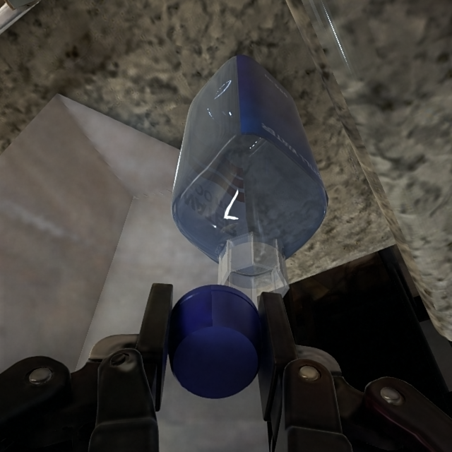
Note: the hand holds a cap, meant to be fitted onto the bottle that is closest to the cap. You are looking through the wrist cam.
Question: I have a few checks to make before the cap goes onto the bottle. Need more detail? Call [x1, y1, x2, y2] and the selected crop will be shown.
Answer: [140, 210, 350, 420]
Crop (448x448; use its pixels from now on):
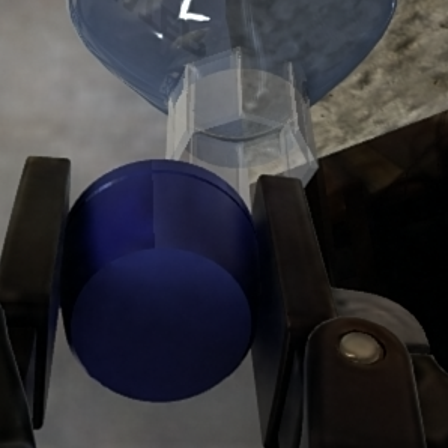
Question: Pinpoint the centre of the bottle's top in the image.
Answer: (242, 167)
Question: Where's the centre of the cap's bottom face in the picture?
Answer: (159, 245)
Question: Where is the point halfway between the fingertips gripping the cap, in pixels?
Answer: (159, 219)
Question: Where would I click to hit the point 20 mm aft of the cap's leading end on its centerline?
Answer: (161, 321)
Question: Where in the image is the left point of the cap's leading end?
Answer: (61, 247)
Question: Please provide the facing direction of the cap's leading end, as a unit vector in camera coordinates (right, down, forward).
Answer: [-0.04, -0.30, 0.95]
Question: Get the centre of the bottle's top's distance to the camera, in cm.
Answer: 15.2 cm
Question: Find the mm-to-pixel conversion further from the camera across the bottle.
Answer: 4.0
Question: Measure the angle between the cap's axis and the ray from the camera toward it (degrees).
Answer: 31.1°
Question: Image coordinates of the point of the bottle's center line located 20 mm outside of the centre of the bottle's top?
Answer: (246, 263)
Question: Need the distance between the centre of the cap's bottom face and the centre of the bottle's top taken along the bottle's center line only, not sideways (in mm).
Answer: 14 mm
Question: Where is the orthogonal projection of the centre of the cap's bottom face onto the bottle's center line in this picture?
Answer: (245, 234)
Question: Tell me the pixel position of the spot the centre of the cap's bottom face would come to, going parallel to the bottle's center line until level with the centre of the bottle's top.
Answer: (162, 178)
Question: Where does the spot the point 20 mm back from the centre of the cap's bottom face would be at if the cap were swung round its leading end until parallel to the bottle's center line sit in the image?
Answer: (153, 357)
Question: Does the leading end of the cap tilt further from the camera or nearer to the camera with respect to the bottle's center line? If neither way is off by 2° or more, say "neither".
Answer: Further
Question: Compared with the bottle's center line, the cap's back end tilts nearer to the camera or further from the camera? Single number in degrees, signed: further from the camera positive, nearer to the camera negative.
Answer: -20.6
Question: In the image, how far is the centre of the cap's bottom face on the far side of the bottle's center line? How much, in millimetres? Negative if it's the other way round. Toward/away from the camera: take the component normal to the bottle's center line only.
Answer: 3
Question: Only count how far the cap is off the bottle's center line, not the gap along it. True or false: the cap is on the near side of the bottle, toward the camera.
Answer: False
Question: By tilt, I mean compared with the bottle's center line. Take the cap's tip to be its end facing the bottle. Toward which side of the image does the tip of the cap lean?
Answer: Left
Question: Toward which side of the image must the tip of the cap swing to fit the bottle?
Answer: Right
